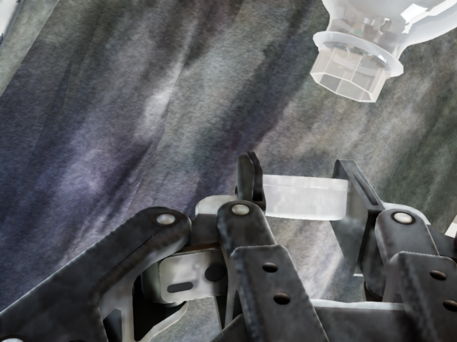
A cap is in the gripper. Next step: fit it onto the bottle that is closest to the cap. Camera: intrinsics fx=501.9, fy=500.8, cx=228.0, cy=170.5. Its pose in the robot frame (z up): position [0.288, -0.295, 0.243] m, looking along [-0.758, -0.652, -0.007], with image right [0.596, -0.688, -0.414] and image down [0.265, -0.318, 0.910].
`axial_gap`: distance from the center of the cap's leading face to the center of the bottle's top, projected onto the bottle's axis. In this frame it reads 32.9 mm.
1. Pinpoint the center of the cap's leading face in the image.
[301, 177]
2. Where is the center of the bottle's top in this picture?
[342, 87]
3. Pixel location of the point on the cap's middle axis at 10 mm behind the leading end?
[299, 209]
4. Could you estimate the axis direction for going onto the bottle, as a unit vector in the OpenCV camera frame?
[0.41, -0.91, 0.01]
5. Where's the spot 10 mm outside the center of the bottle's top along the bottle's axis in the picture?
[330, 115]
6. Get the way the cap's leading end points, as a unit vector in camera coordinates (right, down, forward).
[0.06, -1.00, 0.02]
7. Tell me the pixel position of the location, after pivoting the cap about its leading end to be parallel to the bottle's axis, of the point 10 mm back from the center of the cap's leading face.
[287, 206]
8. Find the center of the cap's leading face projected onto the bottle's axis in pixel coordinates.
[301, 178]
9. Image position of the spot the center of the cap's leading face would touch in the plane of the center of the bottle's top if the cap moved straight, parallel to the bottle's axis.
[344, 82]
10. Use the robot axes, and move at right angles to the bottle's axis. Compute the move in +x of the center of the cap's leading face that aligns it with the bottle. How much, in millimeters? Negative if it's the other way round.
-5
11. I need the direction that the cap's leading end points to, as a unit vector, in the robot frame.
[-0.25, 0.26, -0.93]
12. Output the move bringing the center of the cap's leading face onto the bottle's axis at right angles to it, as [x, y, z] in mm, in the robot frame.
[-4.8, -5.8, 0.0]
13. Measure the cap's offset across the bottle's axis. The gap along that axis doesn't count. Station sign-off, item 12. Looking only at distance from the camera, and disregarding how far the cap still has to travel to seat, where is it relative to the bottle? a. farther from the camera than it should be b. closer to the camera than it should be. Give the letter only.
b
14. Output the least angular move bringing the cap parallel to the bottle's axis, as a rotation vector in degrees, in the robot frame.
[-15, -14, 0]
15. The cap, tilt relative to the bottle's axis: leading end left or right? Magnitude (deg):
Left, 21 degrees
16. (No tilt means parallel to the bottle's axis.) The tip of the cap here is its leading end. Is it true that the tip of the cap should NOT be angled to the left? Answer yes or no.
yes
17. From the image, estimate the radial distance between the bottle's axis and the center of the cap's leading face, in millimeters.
8 mm
